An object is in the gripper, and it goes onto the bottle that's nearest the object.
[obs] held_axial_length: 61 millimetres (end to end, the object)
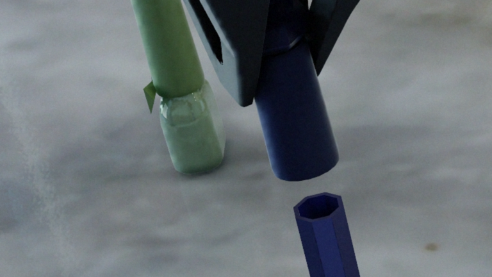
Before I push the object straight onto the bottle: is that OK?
Not yet. Swing the object's rear end 2.8 deg closer to the camera, pivoting on its lower end. Then guide it straight on.
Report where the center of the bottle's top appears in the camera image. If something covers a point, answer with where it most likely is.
[318, 206]
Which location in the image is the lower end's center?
[306, 163]
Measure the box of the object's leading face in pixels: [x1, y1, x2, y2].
[272, 145, 339, 181]
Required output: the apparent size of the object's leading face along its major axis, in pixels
68 px
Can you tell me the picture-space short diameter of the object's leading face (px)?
32 px
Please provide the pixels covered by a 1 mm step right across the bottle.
3.3
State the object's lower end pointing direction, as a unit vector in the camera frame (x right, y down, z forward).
[0.25, 0.86, 0.44]
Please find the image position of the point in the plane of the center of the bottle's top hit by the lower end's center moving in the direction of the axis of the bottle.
[317, 206]
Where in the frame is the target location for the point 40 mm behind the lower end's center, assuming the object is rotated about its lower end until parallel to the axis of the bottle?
[275, 46]
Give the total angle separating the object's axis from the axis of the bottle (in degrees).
2.8 deg
